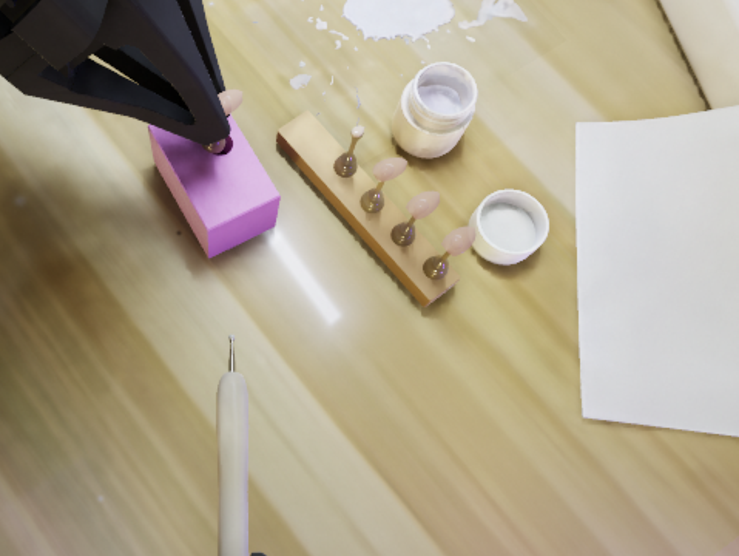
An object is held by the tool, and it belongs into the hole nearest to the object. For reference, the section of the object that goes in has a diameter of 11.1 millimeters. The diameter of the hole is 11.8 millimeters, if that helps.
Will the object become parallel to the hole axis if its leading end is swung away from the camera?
No
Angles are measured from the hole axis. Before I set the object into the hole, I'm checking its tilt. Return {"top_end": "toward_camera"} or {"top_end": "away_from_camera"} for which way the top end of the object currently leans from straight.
{"top_end": "toward_camera"}
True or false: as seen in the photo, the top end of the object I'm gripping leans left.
False
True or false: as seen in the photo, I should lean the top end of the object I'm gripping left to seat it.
True
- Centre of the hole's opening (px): [220, 143]
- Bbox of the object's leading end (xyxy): [199, 130, 224, 153]
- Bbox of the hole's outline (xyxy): [207, 132, 233, 155]
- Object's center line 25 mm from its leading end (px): [226, 100]
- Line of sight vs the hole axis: 39.6°
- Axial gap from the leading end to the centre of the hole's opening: 2.8 mm
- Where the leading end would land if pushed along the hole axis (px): [212, 146]
